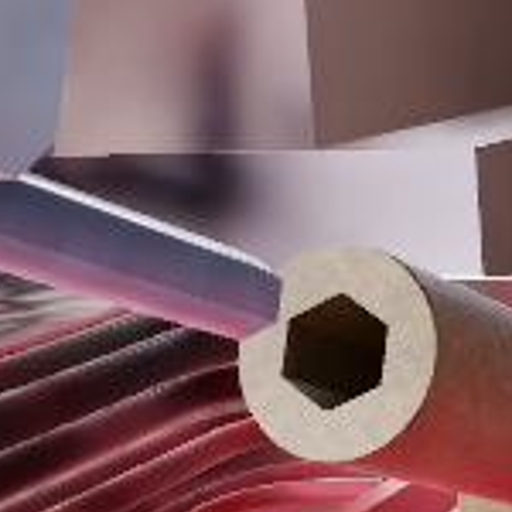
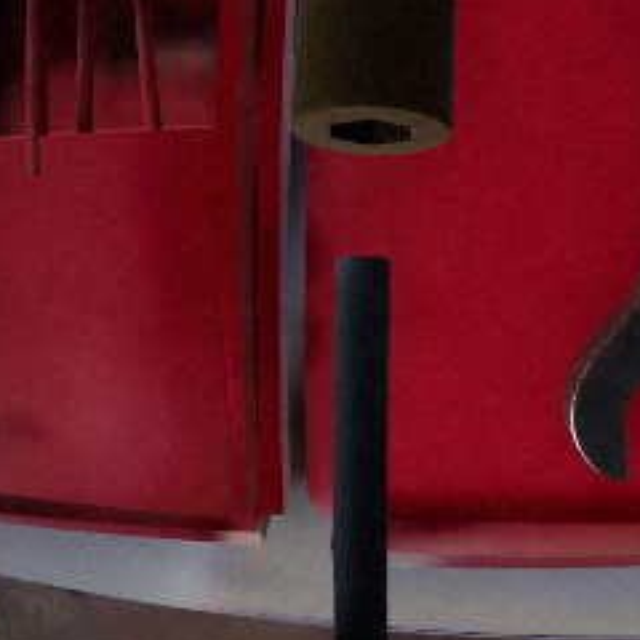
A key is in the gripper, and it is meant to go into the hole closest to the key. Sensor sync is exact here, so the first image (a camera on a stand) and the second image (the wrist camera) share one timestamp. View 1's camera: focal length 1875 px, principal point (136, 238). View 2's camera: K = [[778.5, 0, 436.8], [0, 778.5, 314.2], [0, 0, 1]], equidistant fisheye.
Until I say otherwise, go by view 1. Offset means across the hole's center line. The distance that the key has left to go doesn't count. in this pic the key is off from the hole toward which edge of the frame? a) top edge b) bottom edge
a

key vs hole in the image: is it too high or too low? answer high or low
high

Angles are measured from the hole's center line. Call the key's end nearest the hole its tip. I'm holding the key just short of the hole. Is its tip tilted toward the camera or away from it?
Away from the camera.

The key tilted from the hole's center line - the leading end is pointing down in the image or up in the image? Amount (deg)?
0 deg
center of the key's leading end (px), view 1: (247, 298)
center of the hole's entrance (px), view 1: (333, 351)
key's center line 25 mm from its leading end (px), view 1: (54, 232)
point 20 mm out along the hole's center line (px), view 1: (202, 308)
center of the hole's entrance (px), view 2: (370, 132)
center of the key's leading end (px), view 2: (363, 259)
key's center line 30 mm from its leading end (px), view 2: (363, 555)
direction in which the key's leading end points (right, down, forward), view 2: [0.00, -1.00, 0.06]
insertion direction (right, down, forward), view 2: [0.03, -1.00, 0.07]
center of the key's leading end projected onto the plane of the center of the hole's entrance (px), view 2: (368, 127)
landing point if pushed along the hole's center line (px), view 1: (334, 329)
